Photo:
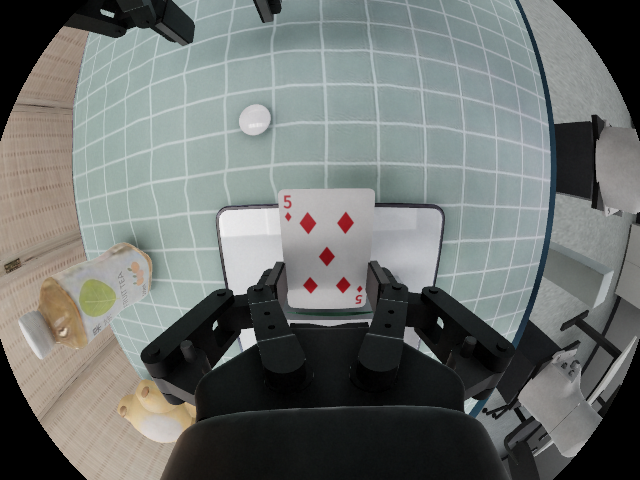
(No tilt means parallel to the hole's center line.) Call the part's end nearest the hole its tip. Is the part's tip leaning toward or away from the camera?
It's leaning away from the camera.

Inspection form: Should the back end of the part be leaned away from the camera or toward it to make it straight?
The back end should be leaned 8° away from the camera.

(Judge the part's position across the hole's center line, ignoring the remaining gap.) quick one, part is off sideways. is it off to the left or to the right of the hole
to the left

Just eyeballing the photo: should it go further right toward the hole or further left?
It should go further right.

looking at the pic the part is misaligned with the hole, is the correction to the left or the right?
to the right
